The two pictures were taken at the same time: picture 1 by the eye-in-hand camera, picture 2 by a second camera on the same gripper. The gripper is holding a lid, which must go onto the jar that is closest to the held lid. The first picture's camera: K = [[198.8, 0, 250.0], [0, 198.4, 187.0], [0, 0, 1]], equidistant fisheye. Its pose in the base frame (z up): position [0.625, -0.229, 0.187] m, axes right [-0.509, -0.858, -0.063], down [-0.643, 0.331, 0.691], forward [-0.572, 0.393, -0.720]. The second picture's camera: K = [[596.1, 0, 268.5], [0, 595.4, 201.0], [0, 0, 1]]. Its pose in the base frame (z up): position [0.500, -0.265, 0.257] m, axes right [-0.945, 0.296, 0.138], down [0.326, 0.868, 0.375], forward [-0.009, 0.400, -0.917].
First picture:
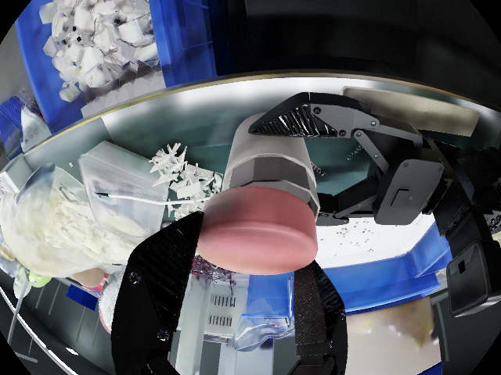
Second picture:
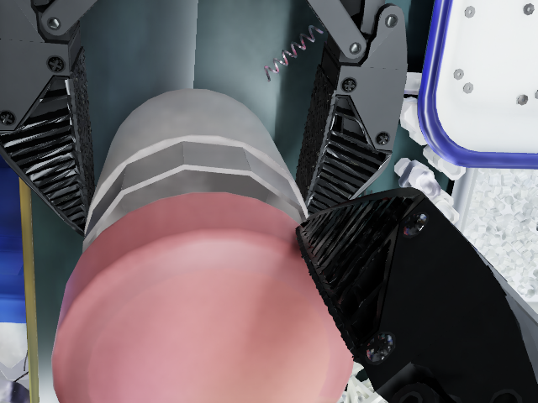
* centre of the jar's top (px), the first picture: x=269, y=216
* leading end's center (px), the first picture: x=257, y=223
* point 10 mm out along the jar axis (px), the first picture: x=269, y=228
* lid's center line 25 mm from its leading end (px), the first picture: x=254, y=256
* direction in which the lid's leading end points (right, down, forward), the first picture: [0.09, -0.74, 0.67]
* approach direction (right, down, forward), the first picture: [0.06, -0.69, 0.72]
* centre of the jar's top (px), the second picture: x=203, y=278
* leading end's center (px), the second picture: x=202, y=312
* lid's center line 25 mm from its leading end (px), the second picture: x=212, y=368
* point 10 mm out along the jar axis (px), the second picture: x=205, y=296
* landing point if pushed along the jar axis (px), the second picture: x=202, y=303
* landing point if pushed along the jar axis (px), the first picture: x=257, y=217
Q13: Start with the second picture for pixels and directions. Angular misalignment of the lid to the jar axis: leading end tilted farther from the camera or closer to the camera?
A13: closer
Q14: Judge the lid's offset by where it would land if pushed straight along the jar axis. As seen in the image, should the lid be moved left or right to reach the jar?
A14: Right
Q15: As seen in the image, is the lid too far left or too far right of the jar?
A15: Too far left
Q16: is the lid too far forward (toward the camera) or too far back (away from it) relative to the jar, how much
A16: too far back, 8 mm
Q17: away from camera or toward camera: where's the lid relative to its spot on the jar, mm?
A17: away from camera, 8 mm
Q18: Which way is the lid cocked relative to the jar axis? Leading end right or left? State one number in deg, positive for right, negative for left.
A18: -3.6
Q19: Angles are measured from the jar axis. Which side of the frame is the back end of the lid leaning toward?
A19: Right
